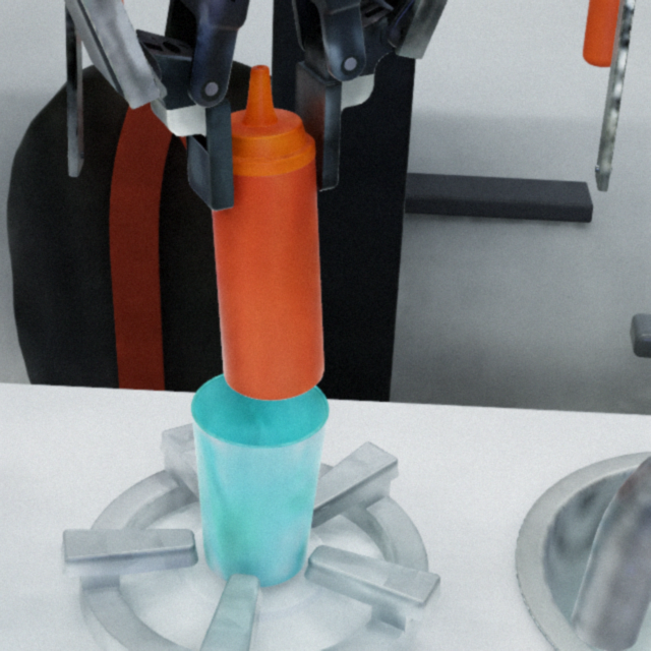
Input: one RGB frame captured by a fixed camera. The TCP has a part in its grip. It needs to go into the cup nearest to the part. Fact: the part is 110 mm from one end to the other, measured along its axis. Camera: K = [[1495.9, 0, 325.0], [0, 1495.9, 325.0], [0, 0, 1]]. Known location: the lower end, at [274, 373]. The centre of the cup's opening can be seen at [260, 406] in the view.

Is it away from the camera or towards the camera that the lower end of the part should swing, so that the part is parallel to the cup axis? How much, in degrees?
0°
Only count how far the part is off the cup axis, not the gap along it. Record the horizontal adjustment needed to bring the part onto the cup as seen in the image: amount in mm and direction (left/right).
4.4 mm left
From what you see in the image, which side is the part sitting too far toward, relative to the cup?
The right
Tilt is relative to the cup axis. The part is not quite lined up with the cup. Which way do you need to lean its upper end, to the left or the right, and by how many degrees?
To the right, 5°
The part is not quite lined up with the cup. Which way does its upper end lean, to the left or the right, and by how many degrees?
To the left, 5°
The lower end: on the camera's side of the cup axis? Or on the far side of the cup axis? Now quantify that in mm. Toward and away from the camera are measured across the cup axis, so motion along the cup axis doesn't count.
far side, 2.8 mm
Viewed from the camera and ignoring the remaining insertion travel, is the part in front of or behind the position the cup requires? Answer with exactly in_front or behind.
behind
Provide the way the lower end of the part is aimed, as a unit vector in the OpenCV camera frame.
[0.03, 0.84, 0.53]
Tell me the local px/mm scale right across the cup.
2.9
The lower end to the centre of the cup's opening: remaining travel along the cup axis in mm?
12.1 mm
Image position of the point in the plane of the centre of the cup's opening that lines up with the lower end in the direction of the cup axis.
[273, 402]
